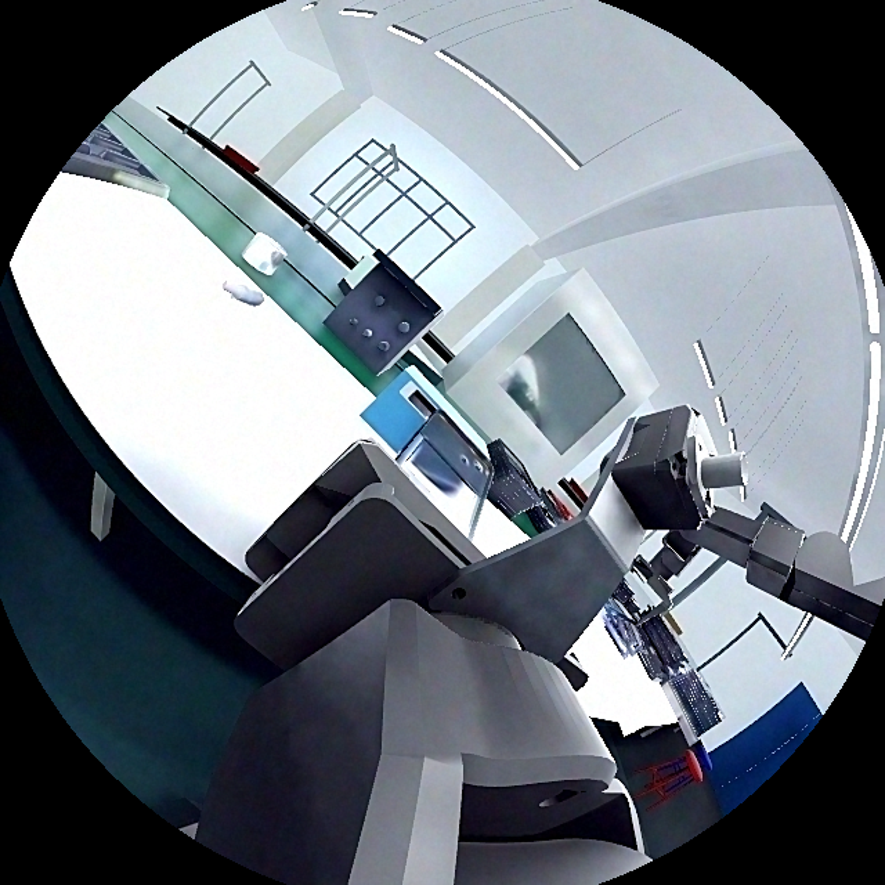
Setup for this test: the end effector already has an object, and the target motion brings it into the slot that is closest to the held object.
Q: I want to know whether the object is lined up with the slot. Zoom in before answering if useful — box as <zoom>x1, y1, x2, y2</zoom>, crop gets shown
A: <zoom>370, 340, 560, 530</zoom>
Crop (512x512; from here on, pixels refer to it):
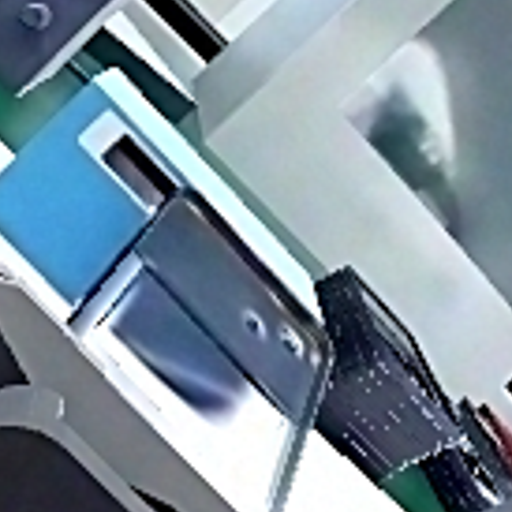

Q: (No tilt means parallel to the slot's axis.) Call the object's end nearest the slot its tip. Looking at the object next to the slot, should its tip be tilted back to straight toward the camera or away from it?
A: Its tip should be tilted back away from the camera.

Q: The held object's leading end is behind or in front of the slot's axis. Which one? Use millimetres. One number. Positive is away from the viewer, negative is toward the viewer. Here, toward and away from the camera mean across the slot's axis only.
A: 9.3

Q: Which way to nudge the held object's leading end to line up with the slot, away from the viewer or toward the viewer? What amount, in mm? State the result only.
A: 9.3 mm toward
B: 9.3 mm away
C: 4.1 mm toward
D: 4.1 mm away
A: A

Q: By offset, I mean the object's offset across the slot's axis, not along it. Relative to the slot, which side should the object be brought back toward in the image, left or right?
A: Left

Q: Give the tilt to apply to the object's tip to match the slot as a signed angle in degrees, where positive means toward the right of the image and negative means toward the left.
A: -15°

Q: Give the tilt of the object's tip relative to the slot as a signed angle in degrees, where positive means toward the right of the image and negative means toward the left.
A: +15°

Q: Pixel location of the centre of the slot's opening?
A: (195, 231)

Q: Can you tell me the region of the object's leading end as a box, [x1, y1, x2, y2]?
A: [181, 185, 330, 345]

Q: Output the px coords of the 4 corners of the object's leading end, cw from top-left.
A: (181, 197), (195, 185), (330, 335), (314, 345)

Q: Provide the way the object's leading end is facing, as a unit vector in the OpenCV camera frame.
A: [0.29, -0.45, 0.85]

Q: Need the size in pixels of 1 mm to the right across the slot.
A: 2.9

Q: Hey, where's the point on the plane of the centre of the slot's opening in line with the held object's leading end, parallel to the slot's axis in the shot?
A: (256, 258)

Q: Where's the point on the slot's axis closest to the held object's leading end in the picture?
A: (194, 240)
